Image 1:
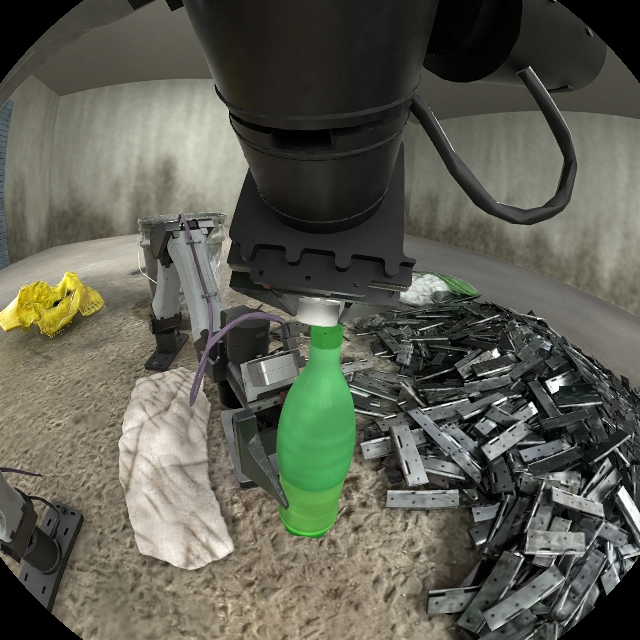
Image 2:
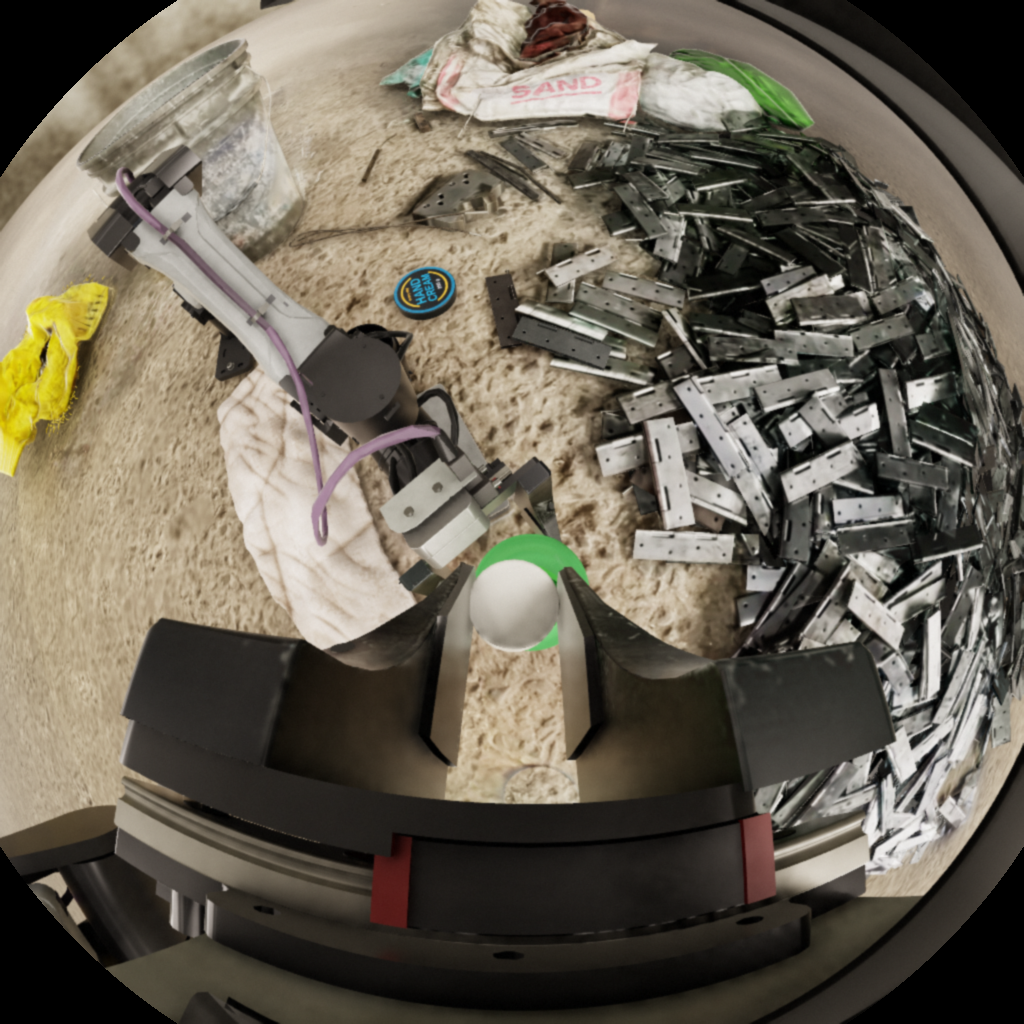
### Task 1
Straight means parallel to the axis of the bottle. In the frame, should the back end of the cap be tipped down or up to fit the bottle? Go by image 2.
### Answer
down
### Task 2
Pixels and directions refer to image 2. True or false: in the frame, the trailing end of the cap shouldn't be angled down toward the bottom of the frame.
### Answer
False
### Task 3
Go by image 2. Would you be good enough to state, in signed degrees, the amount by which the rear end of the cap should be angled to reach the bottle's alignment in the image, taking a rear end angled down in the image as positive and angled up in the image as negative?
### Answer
+13.3°
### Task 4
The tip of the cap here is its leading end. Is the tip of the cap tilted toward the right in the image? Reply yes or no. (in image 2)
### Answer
no
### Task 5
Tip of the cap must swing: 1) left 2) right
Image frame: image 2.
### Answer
2
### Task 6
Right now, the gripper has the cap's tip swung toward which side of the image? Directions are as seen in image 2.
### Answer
Left
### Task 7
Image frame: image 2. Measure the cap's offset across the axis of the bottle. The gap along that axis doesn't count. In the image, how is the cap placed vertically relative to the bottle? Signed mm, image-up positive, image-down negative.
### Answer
-4.0 mm
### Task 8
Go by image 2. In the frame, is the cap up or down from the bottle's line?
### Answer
It's down from the line in the frame.
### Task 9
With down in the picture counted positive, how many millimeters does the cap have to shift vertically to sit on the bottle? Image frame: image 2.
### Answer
-4.0 mm
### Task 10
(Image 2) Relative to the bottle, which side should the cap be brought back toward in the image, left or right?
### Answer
Right
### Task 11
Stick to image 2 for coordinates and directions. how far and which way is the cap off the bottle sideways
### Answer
8.1 mm left
